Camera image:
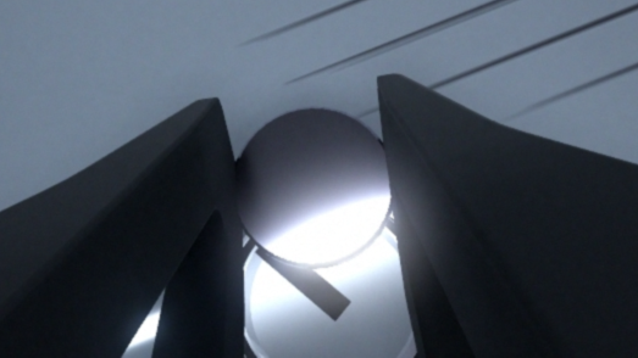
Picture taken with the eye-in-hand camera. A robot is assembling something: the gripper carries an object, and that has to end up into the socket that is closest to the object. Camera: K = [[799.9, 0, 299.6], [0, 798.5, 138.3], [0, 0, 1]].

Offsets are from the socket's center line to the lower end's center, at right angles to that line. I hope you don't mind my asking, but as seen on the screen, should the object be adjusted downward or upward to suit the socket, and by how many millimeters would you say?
Downward, 12.7 mm

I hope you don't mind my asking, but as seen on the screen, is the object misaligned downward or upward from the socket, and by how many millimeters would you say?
Upward, 12.7 mm

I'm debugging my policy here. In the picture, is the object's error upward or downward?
Upward

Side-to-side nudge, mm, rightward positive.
1.1 mm

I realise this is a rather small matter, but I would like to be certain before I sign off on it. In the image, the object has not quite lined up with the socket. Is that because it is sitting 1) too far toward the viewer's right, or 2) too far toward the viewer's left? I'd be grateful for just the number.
2
